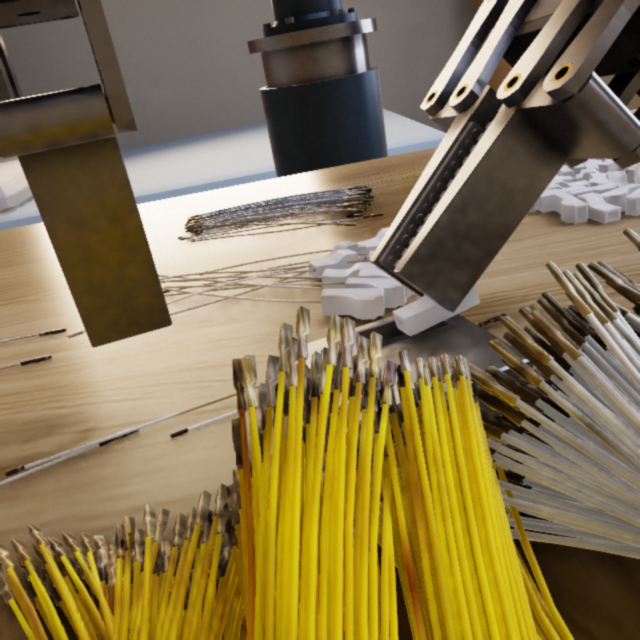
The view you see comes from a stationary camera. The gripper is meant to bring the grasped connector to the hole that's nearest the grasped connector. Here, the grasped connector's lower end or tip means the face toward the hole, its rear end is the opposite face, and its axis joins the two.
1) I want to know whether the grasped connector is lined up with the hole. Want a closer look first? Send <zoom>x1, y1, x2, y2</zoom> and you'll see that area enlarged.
<zoom>270, 190, 610, 530</zoom>
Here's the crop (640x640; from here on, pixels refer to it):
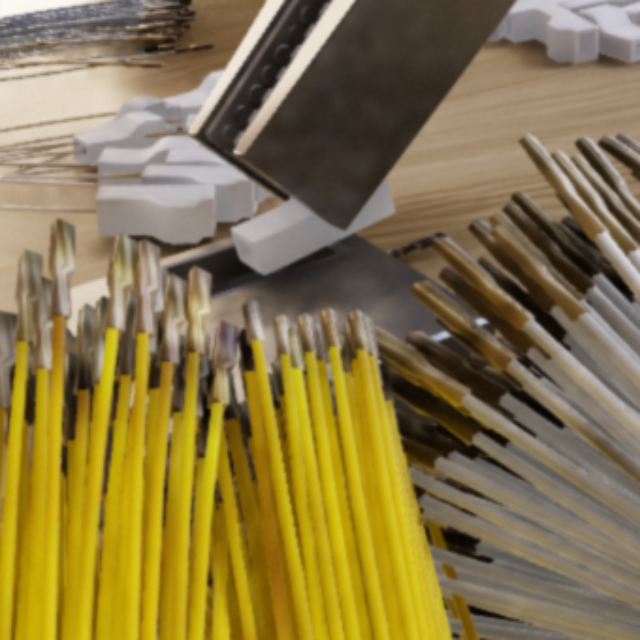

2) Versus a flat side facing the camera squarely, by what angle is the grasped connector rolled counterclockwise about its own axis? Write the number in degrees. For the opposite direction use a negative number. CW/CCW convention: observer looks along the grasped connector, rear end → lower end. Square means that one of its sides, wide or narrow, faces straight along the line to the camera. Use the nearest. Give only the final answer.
23
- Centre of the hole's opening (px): (240, 264)
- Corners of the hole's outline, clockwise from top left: (144, 275), (296, 226), (337, 253), (177, 307)

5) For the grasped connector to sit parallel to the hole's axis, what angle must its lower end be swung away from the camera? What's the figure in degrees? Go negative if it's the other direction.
2
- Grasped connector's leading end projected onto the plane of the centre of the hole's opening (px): (318, 250)

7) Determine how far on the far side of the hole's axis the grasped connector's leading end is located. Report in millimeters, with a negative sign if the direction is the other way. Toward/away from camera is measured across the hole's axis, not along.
2.4

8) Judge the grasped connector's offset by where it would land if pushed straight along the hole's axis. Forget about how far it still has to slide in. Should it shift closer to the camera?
Yes

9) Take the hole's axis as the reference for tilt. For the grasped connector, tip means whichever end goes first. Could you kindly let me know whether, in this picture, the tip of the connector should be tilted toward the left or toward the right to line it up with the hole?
The tip should be tilted toward the left.

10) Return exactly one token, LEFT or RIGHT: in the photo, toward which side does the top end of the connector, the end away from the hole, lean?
LEFT
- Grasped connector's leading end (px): (317, 237)
